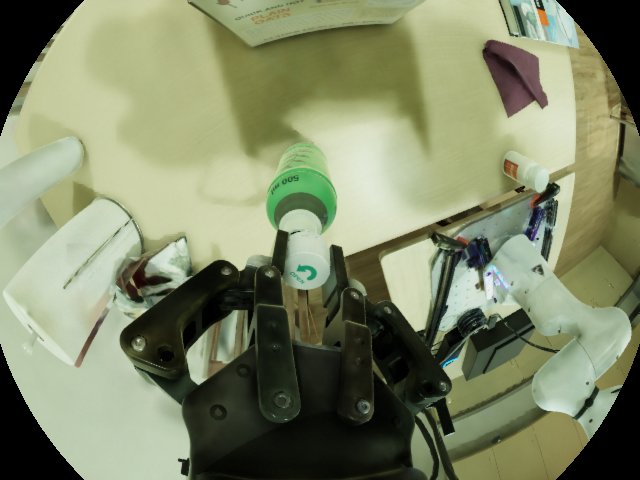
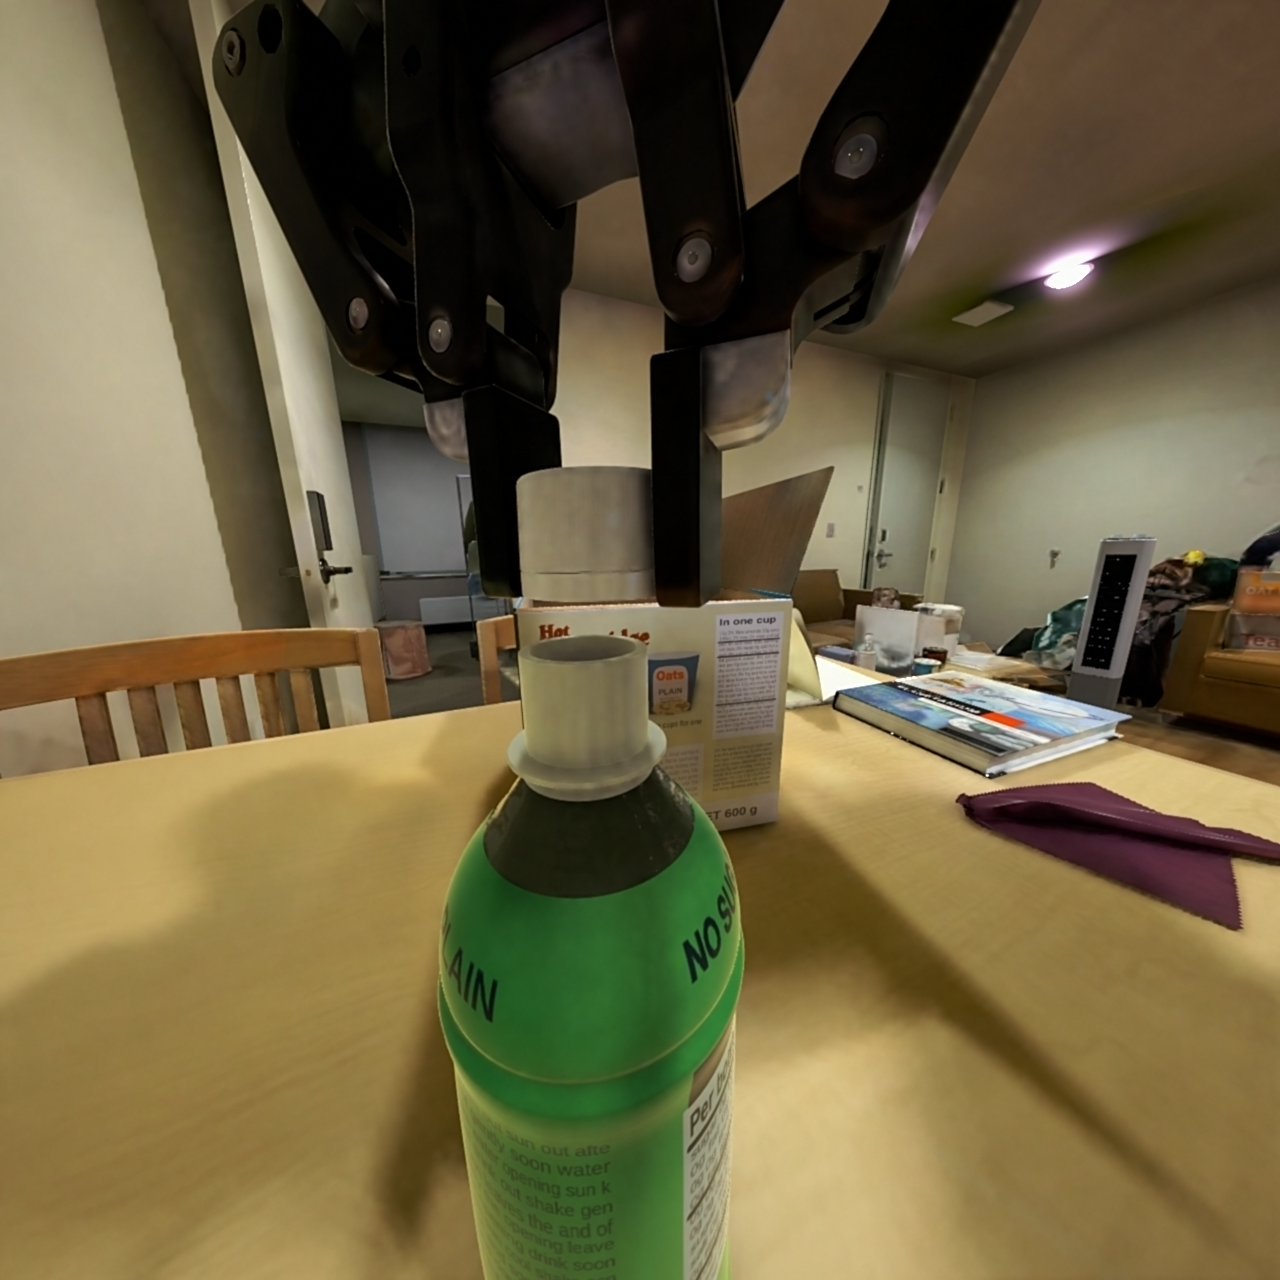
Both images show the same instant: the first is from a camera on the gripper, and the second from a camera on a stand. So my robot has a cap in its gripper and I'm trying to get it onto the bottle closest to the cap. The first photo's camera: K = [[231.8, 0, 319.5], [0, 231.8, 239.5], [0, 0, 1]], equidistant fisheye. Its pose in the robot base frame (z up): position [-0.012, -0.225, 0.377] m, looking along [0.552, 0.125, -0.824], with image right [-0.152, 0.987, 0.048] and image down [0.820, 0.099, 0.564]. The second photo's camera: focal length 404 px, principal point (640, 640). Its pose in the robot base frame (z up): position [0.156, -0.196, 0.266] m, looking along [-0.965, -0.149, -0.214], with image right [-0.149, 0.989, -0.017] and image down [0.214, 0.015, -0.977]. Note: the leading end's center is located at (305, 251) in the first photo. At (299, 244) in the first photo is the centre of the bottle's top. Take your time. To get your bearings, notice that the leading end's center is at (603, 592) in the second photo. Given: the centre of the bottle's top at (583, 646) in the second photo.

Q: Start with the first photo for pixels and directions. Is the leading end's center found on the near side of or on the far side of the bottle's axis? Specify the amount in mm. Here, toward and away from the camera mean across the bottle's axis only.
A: near side, 2 mm
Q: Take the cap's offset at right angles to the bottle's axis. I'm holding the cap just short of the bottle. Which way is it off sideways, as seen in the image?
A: Right.
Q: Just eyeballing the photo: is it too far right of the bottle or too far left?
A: It's too far right.
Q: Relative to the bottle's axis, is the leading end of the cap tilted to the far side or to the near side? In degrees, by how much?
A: near side, 0.3 deg
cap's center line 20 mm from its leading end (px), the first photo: (305, 272)
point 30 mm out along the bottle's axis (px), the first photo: (298, 273)
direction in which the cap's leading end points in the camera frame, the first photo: [-0.04, -0.57, 0.82]
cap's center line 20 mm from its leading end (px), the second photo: (598, 484)
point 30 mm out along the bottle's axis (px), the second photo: (575, 487)
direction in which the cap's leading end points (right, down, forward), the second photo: [0.02, 0.98, 0.22]
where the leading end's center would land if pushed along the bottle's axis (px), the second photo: (605, 644)
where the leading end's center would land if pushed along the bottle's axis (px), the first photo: (305, 241)
